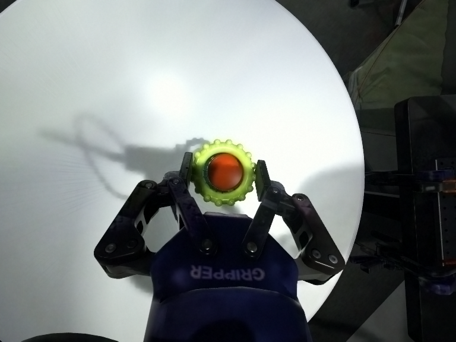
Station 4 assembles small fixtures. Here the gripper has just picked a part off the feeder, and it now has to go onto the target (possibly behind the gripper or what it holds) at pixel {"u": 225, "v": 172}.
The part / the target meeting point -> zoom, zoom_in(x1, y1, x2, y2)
zoom_in(170, 120, 270, 220)
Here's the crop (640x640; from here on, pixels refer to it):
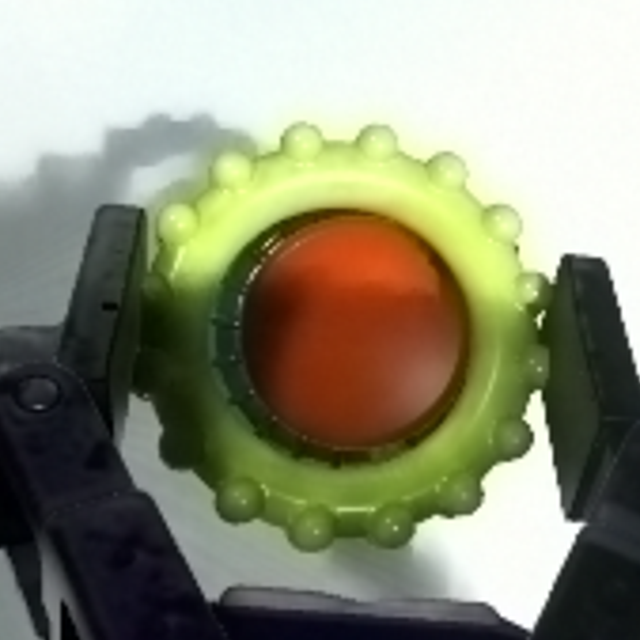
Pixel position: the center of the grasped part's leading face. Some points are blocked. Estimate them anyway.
[337, 343]
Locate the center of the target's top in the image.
[356, 333]
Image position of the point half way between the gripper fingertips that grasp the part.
[349, 251]
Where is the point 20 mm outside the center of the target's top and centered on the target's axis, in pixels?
[357, 333]
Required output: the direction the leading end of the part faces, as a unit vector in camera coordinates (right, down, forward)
[-0.13, 0.15, 0.98]
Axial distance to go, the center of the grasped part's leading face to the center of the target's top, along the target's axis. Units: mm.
Unclear from nearly end-on: probably 3 to 25 mm. A look from the side would help.
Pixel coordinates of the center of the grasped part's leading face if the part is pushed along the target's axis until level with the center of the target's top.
[338, 342]
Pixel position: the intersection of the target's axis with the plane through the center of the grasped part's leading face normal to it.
[356, 333]
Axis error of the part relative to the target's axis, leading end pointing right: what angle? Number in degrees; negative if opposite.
-7
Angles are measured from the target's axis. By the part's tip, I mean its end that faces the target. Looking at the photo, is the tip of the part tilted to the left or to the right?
To the left.
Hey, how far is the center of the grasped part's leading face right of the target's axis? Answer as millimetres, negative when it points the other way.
-3.1
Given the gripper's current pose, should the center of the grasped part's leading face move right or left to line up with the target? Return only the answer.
right
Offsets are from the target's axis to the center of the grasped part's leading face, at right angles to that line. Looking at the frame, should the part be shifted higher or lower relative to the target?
Higher
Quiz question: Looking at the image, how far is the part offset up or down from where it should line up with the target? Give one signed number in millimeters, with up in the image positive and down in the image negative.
-1.6 mm
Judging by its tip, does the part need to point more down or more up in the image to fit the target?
up
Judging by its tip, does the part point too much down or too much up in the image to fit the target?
down
